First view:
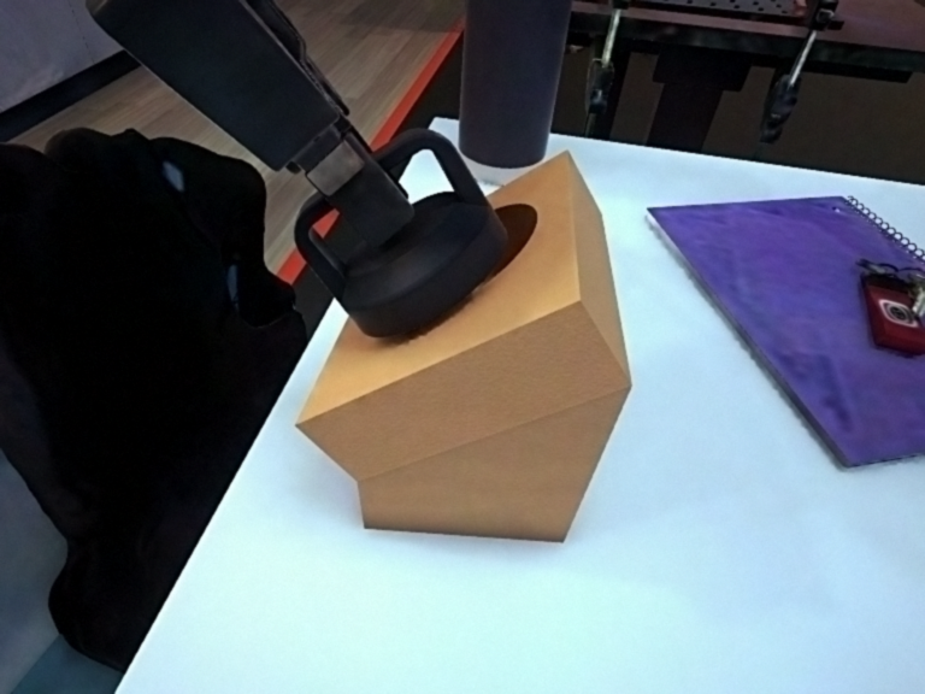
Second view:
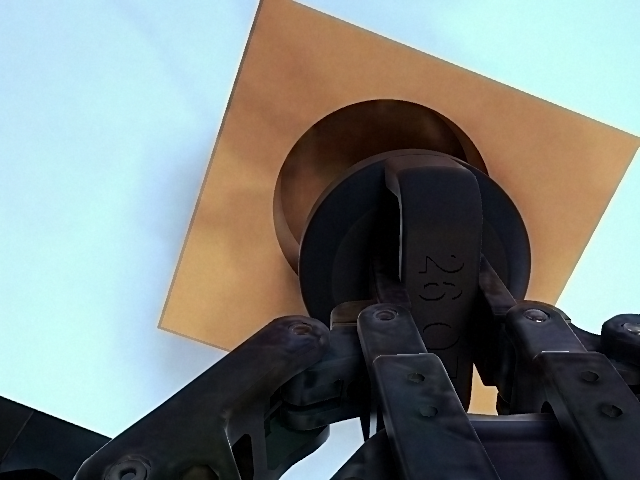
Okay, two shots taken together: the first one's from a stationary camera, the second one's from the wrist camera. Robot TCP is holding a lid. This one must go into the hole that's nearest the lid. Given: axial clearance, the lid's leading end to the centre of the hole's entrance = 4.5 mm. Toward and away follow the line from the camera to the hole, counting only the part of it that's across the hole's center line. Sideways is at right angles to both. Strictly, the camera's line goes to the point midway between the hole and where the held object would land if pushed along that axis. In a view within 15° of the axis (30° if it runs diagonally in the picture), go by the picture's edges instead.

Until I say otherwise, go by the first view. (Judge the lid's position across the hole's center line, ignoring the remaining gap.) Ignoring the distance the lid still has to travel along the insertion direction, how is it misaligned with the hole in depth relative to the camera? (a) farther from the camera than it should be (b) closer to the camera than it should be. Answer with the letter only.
b
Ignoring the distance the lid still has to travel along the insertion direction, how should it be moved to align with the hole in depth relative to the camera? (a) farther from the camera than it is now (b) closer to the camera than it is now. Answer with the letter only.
a
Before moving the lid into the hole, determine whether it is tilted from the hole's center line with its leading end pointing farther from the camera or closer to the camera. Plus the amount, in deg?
1° farther
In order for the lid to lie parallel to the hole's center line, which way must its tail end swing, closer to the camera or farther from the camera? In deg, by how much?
1° farther
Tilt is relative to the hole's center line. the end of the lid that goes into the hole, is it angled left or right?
left
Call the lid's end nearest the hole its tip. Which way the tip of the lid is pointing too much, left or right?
It points too much to the left.
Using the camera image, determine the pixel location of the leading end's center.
(430, 277)
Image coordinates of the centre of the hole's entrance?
(462, 257)
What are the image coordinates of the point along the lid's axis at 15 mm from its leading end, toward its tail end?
(411, 249)
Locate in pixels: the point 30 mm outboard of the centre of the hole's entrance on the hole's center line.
(423, 203)
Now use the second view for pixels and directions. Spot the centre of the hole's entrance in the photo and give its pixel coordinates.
(382, 211)
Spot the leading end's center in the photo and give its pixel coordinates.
(407, 258)
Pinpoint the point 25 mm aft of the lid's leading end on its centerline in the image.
(420, 281)
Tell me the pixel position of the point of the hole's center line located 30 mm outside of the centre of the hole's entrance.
(390, 236)
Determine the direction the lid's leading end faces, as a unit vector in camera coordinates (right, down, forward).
[0.00, -0.25, 0.97]
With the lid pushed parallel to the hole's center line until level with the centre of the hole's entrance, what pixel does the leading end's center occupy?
(406, 254)
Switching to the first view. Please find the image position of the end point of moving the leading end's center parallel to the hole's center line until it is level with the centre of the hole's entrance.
(436, 284)
